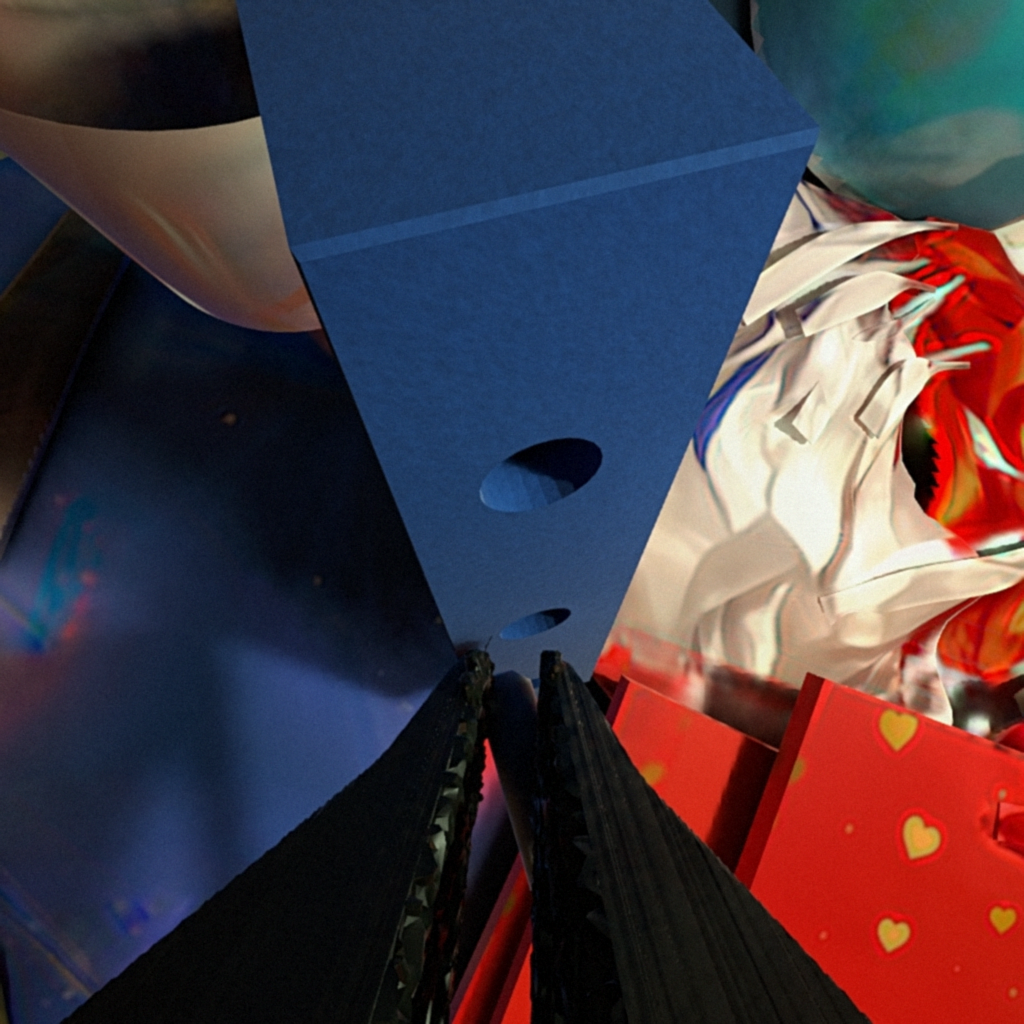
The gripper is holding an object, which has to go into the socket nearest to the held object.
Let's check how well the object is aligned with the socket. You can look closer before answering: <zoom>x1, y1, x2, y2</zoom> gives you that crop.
<zoom>300, 530, 570, 800</zoom>
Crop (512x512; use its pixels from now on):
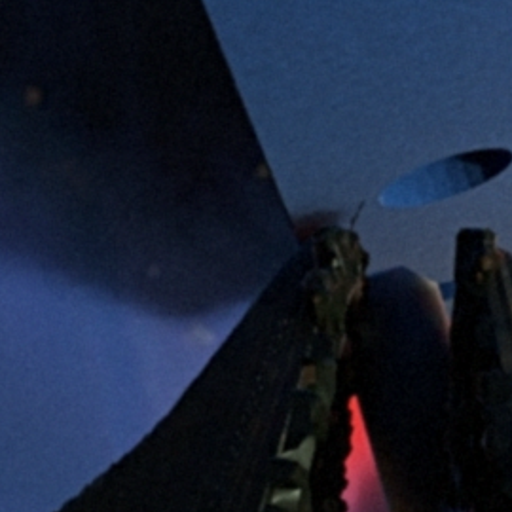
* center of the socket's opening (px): (446, 178)
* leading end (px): (377, 274)
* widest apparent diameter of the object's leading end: 89 px
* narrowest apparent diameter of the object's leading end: 8 px
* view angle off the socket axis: 74.4°
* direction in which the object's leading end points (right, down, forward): [-0.29, -0.94, 0.15]

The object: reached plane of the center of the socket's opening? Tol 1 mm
no
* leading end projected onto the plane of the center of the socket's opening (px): (357, 206)

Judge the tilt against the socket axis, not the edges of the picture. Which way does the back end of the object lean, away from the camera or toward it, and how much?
Away from the camera, 17.4 degrees.

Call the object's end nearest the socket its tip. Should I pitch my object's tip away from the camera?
Yes.

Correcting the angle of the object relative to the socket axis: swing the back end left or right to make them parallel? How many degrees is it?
1.1° right

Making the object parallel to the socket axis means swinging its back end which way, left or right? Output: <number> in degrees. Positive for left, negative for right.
-1.1

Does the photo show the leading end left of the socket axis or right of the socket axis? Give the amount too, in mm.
9 mm left

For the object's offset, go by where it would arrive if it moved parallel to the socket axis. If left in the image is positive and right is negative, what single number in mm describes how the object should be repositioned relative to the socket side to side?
-9 mm
